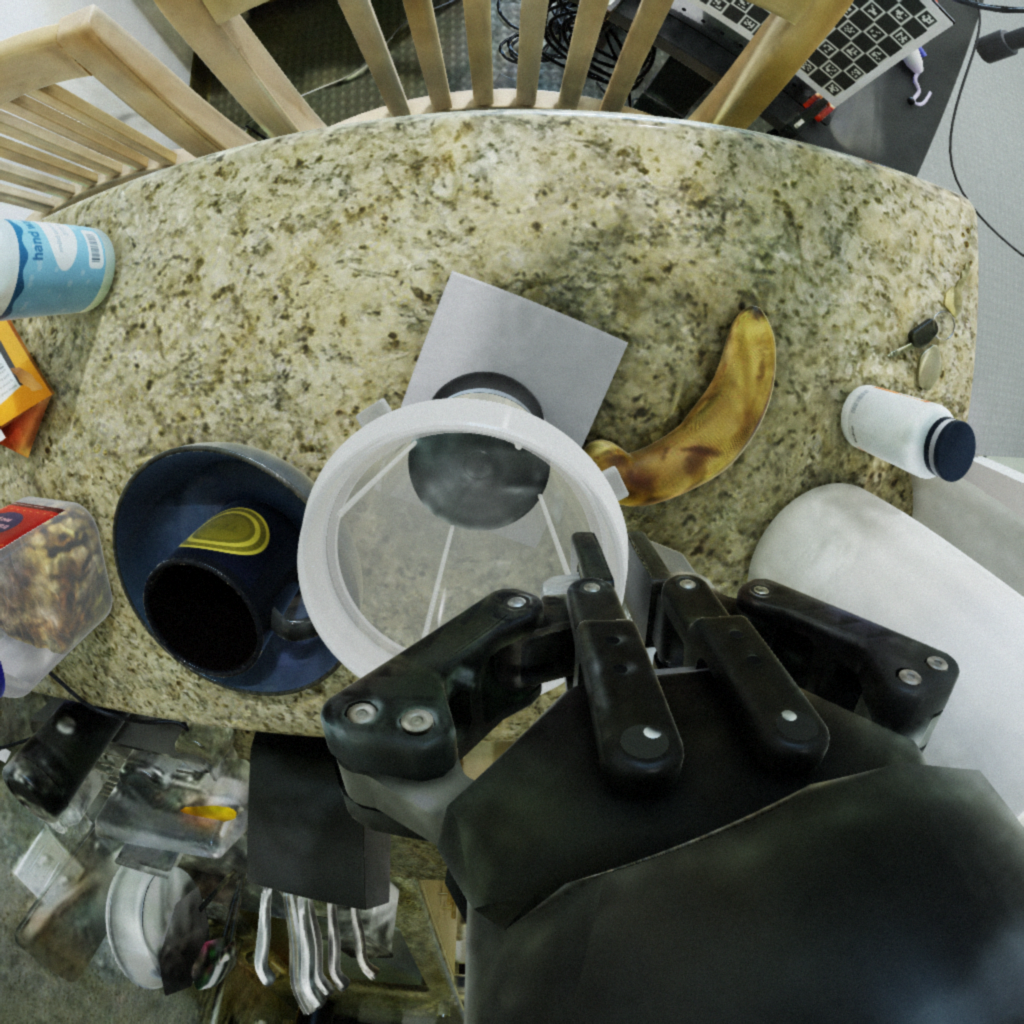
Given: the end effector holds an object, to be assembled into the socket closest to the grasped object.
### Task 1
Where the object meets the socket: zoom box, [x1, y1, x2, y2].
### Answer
[280, 330, 610, 660]
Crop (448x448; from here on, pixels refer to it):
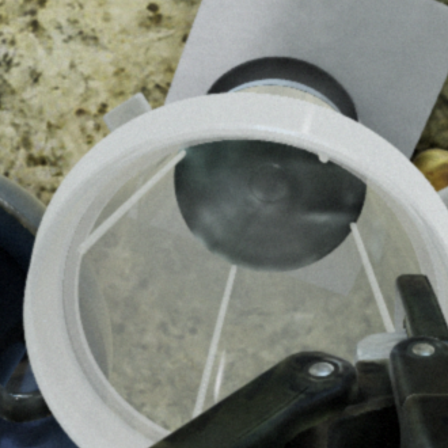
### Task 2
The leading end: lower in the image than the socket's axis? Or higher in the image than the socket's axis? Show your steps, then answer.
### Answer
Leading end at (273, 161), socket at (276, 142)
Gap along the axis ≈ 15.8 mm
Pushed straight in, it lands at (274, 153)
Its miss has a component of 10.4 px toward the bottom of the picture
Scale that way ≈ 2.21 px/mm
Offset = 10.4 / 2.21 = 4.7 mm
Answer: Lower
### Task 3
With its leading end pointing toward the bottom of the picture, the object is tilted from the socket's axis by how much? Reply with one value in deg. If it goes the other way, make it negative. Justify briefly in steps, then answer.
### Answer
Leading end at (273, 161)
50 mm back along its center line: (267, 197)
If it were straight, that would be at (268, 195)
The difference has a component of 2.1 px toward the bottom of the picture
At about 2.71 px/mm, that's 2.1 / 2.71 = 0.8 mm
Its back end leans asin(0.8 / 50) = 1° that way, so its leading end points toward the top of the picture
Answer: -1
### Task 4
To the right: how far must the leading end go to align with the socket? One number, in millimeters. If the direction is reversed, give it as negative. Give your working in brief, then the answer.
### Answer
Leading end at (273, 161), socket at (276, 142)
Gap along the axis ≈ 15.8 mm
Pushed straight in, it lands at (274, 153)
Its miss has a component of 1.9 px to the left
Scale that way ≈ 2.27 px/mm
Offset = 1.9 / 2.27 = 0.8 mm
Answer: 0.8
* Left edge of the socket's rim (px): (190, 144)
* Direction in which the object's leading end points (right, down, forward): [-0.01, -0.37, 0.93]
